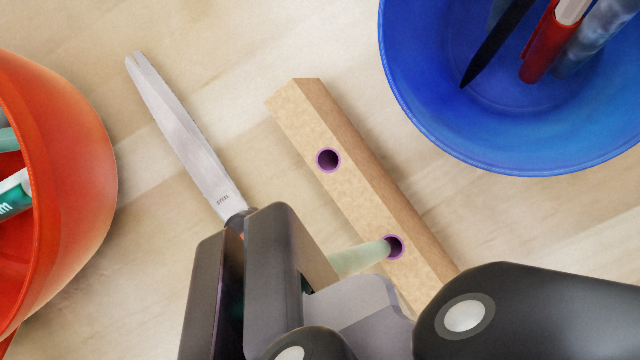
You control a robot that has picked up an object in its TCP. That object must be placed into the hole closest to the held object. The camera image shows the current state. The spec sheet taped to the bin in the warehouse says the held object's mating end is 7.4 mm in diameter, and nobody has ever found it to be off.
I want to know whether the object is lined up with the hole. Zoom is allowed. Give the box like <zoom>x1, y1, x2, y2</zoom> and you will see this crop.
<zoom>330, 200, 430, 300</zoom>
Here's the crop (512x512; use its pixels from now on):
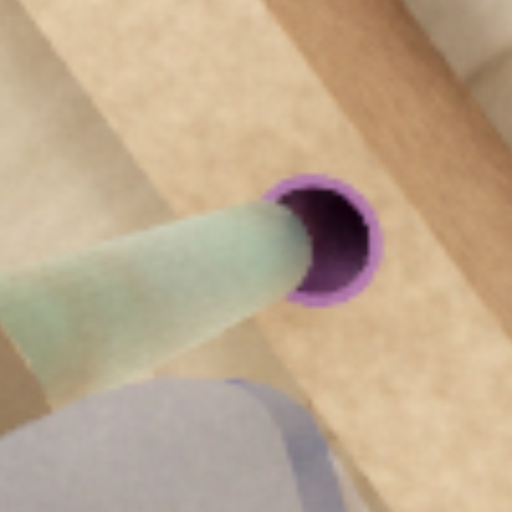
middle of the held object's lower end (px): (263,250)
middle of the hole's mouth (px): (314,240)
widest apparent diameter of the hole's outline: 113 px
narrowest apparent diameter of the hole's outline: 106 px
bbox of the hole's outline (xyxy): [259, 186, 370, 294]
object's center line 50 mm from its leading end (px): (154,292)
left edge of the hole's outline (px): (259,237)
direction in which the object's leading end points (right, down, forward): [0.22, 0.05, 0.97]
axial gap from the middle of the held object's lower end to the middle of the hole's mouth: 1.0 mm
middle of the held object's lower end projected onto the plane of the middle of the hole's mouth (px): (265,246)
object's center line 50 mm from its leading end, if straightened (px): (122,464)
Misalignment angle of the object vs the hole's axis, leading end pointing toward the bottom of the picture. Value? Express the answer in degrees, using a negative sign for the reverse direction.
12
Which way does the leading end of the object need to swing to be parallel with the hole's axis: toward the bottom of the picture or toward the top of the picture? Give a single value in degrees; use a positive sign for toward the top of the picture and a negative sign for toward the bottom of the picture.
12
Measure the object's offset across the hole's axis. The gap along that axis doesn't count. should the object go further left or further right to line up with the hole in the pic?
further right
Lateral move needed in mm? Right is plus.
3.6 mm
